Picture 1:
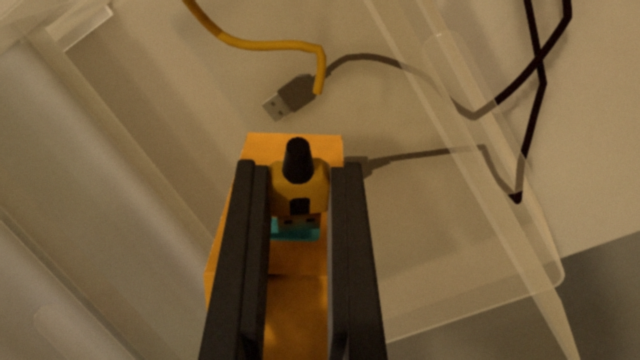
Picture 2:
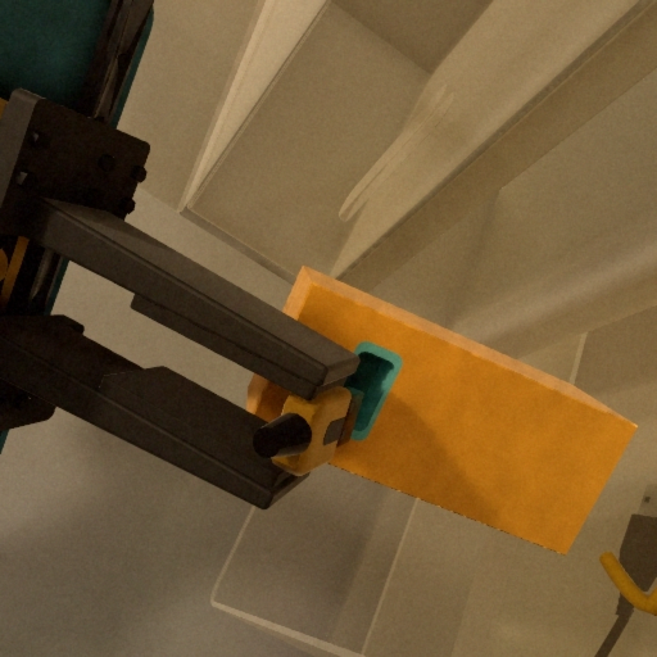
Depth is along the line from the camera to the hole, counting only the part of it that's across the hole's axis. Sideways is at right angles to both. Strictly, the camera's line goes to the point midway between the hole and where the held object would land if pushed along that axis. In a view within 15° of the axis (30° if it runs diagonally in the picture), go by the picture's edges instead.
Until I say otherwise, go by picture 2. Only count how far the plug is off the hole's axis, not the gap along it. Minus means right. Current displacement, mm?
5 mm

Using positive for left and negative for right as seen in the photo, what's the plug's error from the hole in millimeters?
+5 mm

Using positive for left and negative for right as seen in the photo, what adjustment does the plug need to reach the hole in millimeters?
-5 mm

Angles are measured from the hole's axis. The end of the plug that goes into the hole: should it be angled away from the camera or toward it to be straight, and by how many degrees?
Toward the camera, 23°

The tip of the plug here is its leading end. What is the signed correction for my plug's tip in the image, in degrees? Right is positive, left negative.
-21°

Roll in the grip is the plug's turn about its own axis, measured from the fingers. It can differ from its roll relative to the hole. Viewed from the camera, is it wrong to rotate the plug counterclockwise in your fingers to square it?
Yes

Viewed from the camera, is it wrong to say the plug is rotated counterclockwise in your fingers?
No

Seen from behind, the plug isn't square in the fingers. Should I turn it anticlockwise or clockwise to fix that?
clockwise

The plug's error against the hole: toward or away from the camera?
Away

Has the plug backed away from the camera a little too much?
Yes

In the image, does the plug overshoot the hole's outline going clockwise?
No.

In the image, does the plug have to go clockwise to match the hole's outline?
Yes.
